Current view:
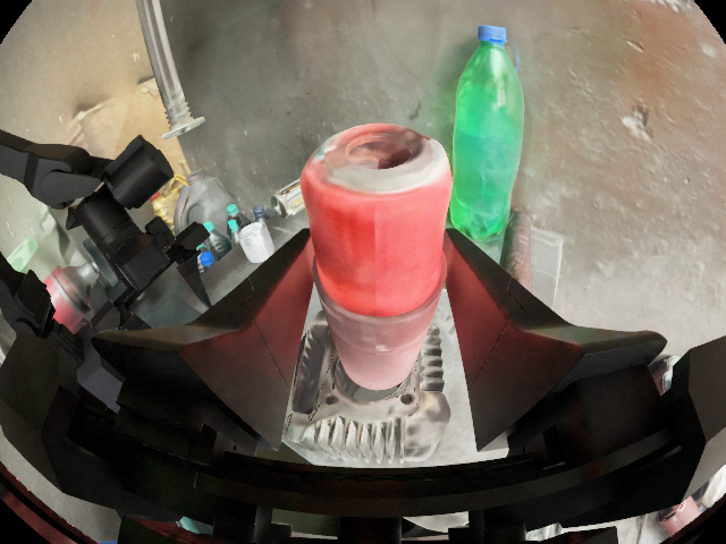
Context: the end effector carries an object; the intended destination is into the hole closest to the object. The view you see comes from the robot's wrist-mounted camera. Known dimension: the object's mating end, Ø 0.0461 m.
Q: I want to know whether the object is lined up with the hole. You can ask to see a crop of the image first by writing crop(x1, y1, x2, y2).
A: crop(190, 60, 640, 510)
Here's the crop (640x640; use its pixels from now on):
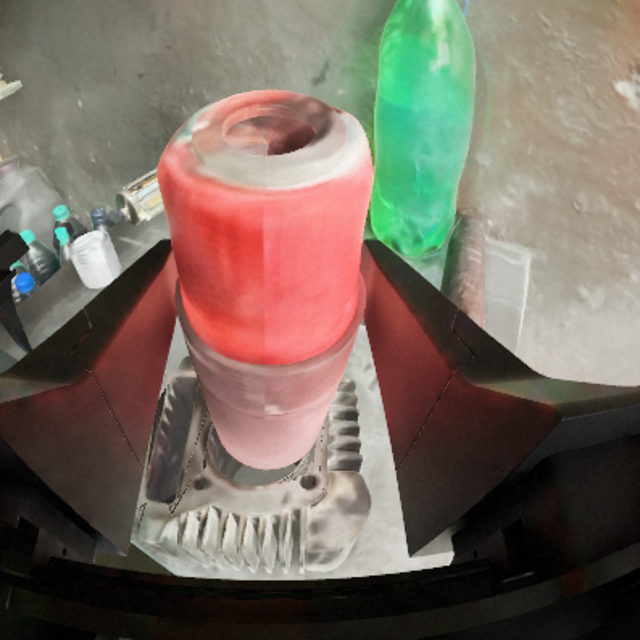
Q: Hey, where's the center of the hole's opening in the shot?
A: [257, 440]
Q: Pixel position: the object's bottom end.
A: [268, 418]
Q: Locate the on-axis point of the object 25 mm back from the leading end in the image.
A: [268, 397]
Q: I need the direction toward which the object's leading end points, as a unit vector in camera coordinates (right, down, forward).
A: [0.04, 0.58, 0.82]
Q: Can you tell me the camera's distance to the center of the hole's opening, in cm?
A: 20.8 cm
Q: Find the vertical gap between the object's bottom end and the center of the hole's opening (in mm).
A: 22.1
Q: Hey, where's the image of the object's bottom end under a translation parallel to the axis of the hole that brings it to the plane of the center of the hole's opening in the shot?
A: [271, 440]
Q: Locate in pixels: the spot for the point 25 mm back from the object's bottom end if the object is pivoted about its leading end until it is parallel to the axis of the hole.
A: [263, 387]
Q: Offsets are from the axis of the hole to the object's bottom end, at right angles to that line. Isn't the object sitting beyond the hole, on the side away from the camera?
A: No
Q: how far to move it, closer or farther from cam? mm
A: farther, 2.0 mm
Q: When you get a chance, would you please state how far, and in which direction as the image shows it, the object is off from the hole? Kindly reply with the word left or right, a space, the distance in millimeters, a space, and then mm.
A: right 6.9 mm
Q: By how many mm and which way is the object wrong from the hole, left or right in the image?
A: 6.9 mm right
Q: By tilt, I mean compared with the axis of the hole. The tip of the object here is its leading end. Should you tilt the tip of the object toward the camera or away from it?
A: toward
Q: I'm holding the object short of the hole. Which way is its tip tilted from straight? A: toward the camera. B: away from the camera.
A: B
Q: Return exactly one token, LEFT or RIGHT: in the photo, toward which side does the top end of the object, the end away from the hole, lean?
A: RIGHT
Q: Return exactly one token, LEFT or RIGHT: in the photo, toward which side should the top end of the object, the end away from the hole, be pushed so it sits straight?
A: LEFT
